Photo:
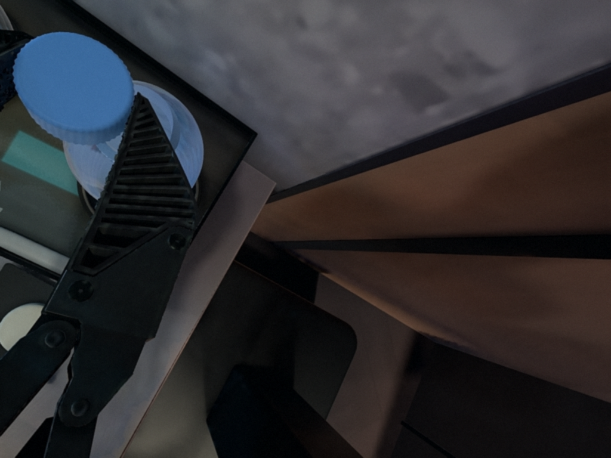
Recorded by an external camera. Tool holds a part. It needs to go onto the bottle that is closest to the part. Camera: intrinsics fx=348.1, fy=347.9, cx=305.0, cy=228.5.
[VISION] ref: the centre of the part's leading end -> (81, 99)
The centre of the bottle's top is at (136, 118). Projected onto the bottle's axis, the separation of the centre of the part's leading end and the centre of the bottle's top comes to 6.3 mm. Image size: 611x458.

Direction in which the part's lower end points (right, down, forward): [-0.48, 0.07, 0.88]
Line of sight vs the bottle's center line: 18°
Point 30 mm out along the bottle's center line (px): (133, 84)
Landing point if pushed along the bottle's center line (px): (84, 106)
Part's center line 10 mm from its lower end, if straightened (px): (75, 87)
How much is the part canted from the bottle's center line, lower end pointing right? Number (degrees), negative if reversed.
-4
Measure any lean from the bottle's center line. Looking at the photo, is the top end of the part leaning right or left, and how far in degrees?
Right, 4°
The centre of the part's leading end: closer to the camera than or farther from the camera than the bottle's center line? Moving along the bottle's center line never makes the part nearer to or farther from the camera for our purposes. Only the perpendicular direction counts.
Farther
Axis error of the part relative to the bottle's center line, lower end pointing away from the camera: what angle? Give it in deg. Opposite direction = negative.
-1
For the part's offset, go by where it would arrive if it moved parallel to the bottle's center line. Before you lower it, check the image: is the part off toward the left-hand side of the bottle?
Yes
